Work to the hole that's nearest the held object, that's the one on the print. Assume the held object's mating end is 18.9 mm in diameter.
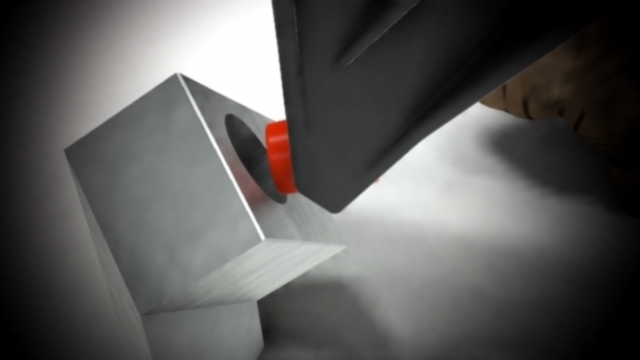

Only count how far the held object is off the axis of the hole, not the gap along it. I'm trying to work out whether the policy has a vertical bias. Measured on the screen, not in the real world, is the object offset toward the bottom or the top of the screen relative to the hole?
Bottom
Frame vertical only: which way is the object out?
Toward the bottom
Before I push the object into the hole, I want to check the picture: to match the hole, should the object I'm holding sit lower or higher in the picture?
higher
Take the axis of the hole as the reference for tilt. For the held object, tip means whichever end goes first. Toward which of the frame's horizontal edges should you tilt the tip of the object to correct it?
Toward the bottom edge
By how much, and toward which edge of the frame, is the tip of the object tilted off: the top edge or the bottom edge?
21° toward the top edge
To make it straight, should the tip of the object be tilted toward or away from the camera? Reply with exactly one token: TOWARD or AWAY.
AWAY
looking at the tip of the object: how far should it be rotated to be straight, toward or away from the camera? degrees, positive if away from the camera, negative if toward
+4°
